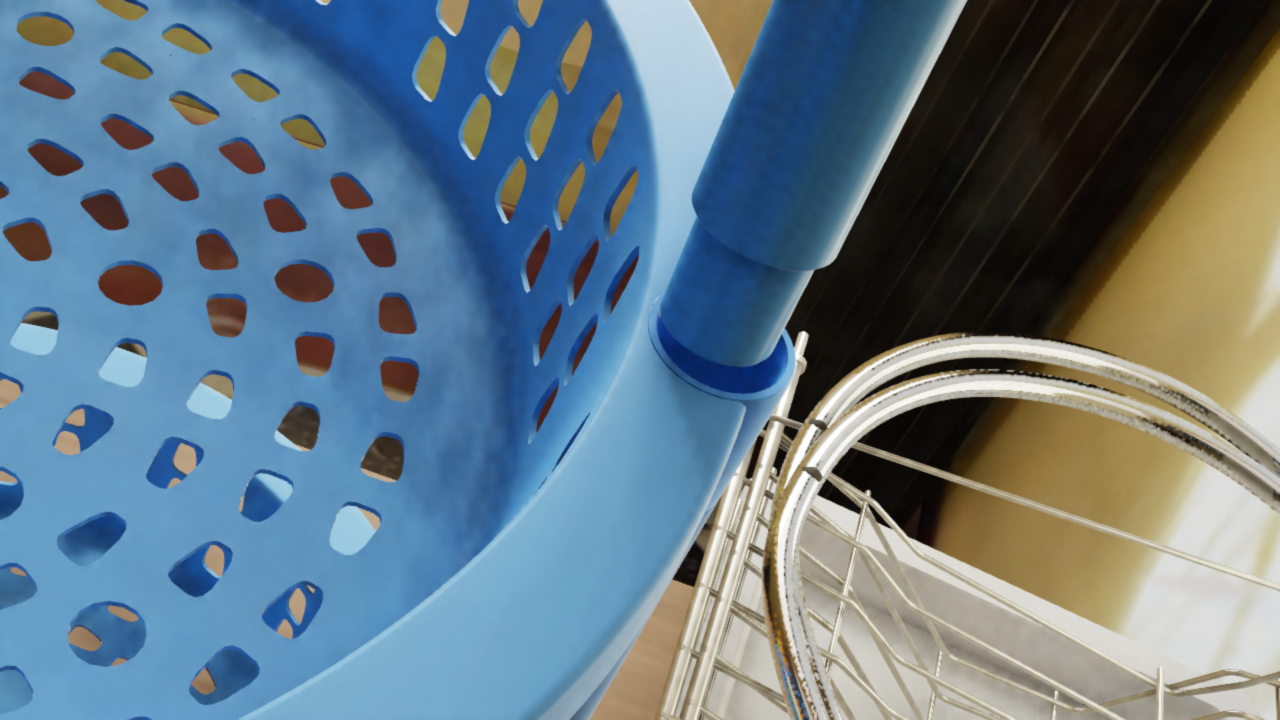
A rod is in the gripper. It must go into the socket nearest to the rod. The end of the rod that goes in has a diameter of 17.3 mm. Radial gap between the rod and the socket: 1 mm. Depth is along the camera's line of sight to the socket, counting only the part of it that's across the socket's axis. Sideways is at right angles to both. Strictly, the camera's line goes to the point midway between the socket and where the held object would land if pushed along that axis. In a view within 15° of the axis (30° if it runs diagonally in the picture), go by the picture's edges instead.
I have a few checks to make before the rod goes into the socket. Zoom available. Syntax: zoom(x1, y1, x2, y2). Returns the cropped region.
zoom(410, 0, 900, 490)
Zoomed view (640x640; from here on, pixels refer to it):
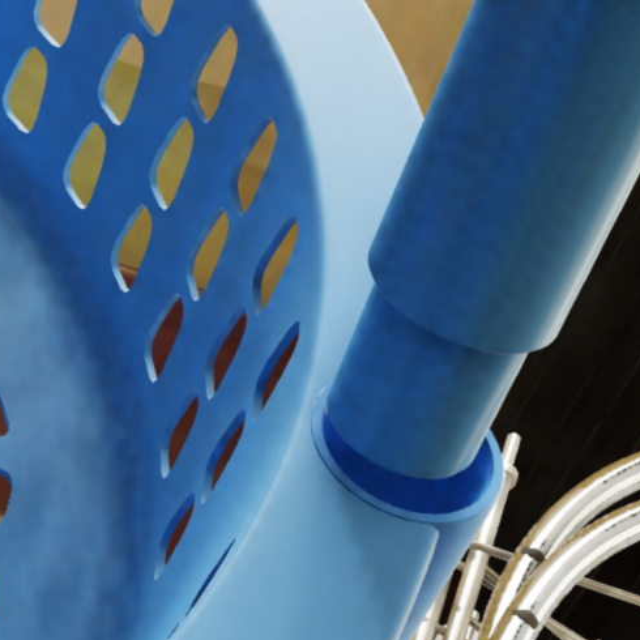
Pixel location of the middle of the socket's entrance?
x=408, y=443
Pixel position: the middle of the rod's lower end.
x=399, y=429
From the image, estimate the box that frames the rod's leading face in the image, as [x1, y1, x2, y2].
[324, 380, 472, 480]
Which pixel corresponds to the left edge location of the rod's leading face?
x=327, y=395
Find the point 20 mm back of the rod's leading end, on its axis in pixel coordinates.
x=469, y=278
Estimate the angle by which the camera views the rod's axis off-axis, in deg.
58.2
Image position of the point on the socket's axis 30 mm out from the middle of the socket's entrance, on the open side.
x=512, y=242
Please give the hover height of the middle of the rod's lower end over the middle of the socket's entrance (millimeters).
2.0
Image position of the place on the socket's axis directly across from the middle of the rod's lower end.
x=414, y=431
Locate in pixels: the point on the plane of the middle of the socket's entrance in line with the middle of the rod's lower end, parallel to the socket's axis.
x=393, y=441
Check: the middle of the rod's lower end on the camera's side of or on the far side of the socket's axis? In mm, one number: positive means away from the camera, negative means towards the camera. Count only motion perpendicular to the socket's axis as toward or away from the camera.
-0.9
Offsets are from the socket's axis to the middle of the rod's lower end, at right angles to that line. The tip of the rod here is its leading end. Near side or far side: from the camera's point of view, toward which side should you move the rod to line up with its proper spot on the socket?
Far side
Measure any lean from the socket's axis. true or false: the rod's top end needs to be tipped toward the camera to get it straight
true
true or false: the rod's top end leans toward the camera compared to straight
false
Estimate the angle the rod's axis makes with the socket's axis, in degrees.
10.3
